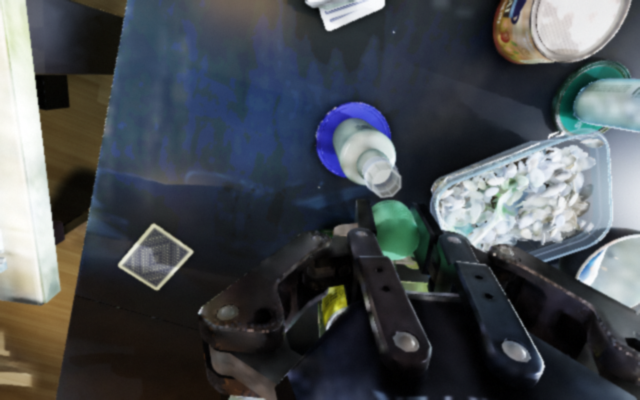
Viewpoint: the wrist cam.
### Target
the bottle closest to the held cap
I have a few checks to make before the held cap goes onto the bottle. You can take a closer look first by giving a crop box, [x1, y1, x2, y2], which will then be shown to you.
[320, 130, 430, 240]
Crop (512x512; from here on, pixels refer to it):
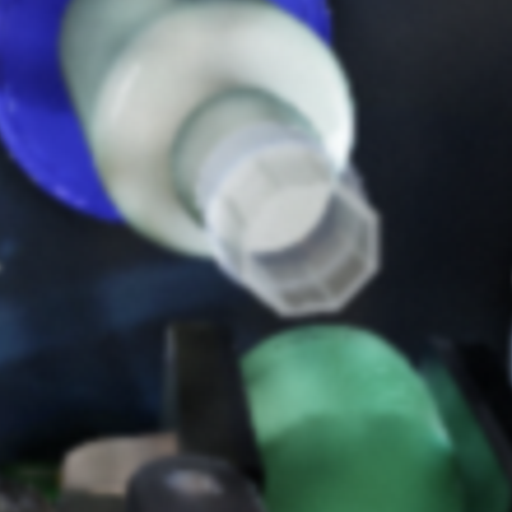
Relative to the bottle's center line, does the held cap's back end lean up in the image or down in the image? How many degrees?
down, 2°
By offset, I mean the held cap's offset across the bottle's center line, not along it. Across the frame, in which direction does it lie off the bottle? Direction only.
left
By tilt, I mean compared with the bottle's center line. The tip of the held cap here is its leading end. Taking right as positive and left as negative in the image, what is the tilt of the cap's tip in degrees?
6°
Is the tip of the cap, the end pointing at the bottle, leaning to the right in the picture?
Yes
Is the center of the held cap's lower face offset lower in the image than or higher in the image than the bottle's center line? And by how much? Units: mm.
lower, 9.0 mm
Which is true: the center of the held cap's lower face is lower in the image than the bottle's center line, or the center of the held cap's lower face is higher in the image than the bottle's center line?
lower
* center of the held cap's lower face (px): [318, 420]
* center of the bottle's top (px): [310, 249]
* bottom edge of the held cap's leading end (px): [309, 509]
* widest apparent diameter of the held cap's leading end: 213 px
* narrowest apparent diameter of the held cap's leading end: 182 px
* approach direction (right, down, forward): [-0.04, -0.38, 0.93]
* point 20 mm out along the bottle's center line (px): [348, 300]
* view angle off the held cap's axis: 29°
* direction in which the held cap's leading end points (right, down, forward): [0.06, -0.41, 0.91]
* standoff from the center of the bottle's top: 36.1 mm
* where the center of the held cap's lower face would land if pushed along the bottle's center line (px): [255, 309]
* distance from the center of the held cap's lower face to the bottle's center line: 11.5 mm
